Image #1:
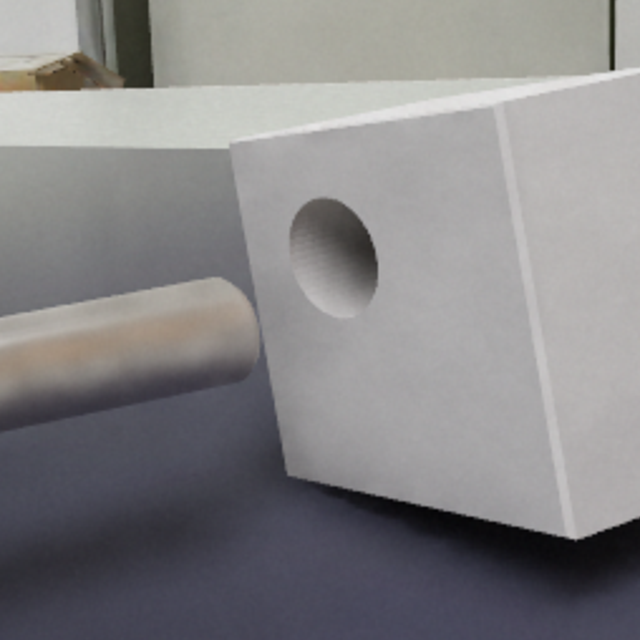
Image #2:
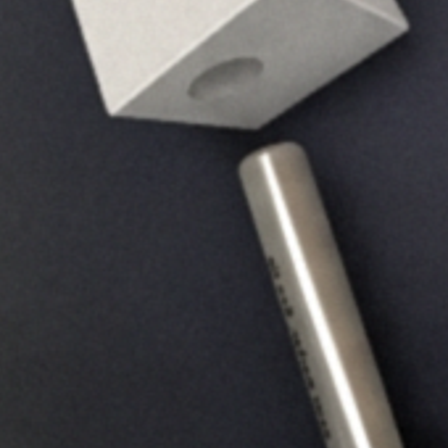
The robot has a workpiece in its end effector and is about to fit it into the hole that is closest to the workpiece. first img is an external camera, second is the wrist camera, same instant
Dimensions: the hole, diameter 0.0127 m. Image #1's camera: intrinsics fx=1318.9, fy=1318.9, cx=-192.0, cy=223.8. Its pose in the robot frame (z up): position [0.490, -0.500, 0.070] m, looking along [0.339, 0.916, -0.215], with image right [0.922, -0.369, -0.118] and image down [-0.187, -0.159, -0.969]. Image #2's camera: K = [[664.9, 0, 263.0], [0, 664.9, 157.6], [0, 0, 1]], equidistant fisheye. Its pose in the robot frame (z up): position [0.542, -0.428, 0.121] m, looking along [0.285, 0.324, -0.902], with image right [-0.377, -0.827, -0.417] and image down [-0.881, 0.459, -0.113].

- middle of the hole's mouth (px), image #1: [331, 257]
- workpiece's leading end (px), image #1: [232, 328]
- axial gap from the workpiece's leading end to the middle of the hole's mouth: 13.0 mm
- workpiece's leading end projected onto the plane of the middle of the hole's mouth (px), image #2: [240, 85]

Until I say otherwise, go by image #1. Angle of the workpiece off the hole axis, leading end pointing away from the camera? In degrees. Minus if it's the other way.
-4

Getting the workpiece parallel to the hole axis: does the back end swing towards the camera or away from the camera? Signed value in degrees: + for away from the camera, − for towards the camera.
-4
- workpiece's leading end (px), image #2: [269, 154]

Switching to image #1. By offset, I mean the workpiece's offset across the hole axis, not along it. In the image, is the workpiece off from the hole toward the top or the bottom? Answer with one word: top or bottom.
bottom

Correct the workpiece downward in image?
No
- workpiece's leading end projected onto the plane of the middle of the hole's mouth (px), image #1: [334, 301]

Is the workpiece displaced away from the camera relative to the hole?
Yes

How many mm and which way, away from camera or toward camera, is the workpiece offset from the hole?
1.6 mm away from the camera.
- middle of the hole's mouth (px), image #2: [225, 79]
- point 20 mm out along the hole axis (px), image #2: [273, 193]

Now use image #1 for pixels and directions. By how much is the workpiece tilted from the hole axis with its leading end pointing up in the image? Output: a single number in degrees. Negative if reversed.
-3
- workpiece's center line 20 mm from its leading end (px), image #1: [54, 363]
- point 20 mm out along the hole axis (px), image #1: [170, 297]
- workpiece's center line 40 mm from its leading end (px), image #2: [349, 400]

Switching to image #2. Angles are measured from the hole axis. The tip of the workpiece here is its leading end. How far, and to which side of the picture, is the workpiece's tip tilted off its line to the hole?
5° to the right
